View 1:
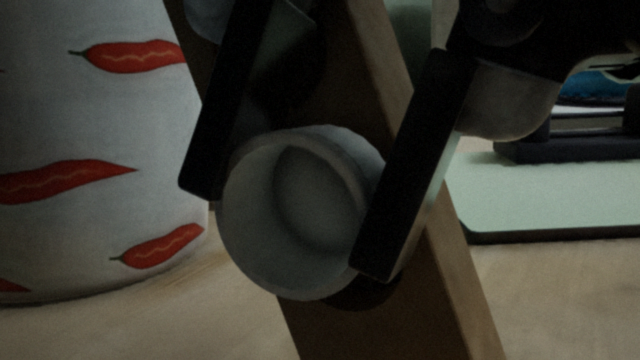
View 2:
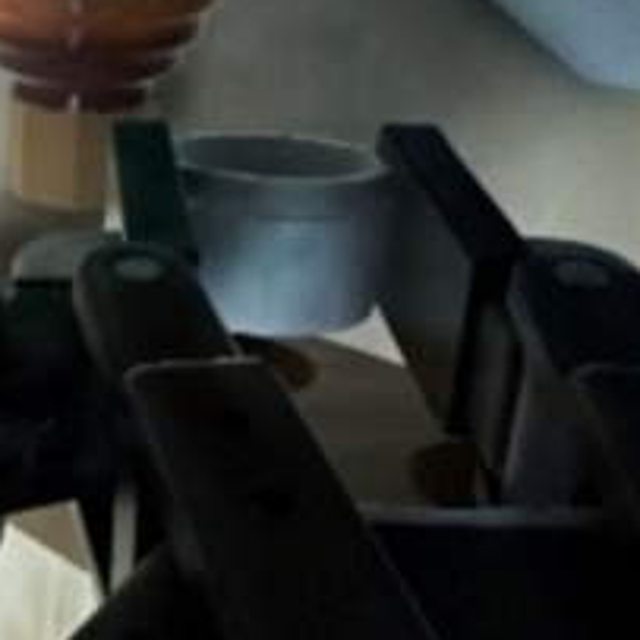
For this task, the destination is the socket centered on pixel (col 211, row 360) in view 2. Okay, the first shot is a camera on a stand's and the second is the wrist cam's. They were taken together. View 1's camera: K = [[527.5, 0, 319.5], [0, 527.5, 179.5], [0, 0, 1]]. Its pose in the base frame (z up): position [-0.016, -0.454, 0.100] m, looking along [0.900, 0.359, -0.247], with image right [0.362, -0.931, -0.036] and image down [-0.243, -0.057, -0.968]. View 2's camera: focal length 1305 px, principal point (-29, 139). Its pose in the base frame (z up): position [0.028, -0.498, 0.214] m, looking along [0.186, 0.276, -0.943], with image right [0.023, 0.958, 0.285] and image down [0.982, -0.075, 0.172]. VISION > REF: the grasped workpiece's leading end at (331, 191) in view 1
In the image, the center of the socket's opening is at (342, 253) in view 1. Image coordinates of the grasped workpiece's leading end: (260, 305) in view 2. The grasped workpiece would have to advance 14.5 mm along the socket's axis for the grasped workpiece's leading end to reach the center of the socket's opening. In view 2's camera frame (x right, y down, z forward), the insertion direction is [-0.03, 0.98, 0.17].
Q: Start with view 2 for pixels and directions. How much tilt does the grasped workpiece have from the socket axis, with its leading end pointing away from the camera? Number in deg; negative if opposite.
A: 1
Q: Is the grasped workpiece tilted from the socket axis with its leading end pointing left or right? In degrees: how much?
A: 0°
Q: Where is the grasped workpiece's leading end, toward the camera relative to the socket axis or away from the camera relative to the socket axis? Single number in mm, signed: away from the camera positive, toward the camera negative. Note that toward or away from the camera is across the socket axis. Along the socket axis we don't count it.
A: -19.2
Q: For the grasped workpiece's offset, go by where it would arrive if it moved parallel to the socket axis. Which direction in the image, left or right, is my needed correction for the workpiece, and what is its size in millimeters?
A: Left, 6.0 mm
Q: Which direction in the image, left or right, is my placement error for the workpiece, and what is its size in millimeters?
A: Right, 6.0 mm
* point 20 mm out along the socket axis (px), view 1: (305, 288)
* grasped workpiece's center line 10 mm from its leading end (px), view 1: (310, 204)
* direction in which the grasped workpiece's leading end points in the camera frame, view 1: [0.40, -0.22, 0.89]
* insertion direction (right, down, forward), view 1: [0.42, -0.24, 0.88]
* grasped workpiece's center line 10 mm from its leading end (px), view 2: (265, 229)
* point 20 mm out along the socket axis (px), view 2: (220, 225)
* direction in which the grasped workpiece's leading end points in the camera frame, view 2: [-0.02, 0.98, 0.19]
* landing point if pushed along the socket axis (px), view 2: (252, 412)
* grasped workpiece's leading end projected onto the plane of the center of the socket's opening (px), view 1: (356, 175)
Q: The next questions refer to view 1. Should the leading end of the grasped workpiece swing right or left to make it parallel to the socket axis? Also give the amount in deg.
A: right, 1°
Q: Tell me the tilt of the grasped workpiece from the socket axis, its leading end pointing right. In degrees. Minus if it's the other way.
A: -1
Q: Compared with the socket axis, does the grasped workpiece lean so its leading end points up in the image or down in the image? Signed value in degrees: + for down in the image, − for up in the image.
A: 1
